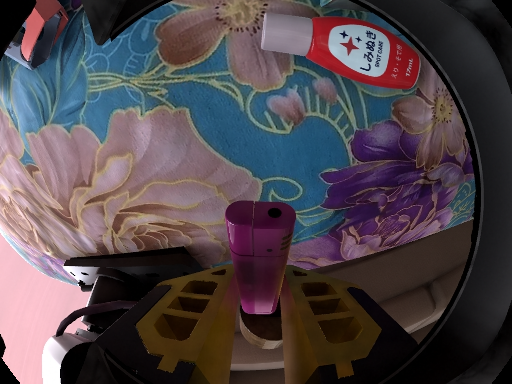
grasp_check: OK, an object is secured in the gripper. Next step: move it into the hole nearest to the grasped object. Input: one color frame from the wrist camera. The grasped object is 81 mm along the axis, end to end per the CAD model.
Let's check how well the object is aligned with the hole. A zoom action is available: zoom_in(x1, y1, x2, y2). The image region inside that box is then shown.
zoom_in(190, 240, 300, 350)
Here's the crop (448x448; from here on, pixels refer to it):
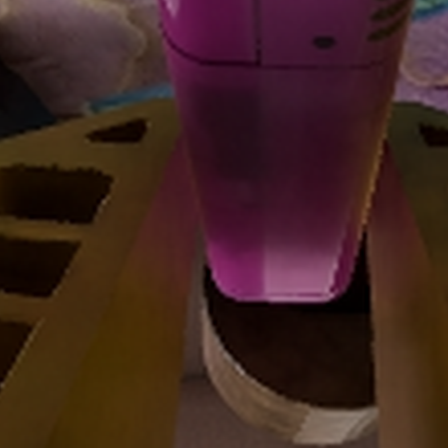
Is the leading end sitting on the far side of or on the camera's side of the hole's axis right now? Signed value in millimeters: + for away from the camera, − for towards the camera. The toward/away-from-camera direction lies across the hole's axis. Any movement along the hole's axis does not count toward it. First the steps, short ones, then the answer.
Leading end at (281, 270), hole at (341, 281)
Gap along the axis ≈ 9.9 mm
Pushed straight in, it lands at (277, 292)
Its miss has a component of 27.4 px towards the camera
Scale that way ≈ 5.85 px/mm
Offset = 27.4 / 5.85 = 4.7 mm
=> -4.7
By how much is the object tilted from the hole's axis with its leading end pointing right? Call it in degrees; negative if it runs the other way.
3
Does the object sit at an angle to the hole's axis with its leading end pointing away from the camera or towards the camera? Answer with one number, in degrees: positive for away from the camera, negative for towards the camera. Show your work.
Leading end at (281, 270)
50 mm back along its center line: (283, 108)
If it were straight, that would be at (318, 91)
The difference has a component of 25.0 px towards the camera
At about 8.81 px/mm, that's 25.0 / 8.81 = 2.8 mm
Its rear end leans asin(2.8 / 50) = 3° that way, so its leading end points away from the camera
=> 3
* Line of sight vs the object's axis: 18°
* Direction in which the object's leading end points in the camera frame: [0.01, 0.76, 0.65]
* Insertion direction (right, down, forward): [-0.06, 0.78, 0.62]
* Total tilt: 4°
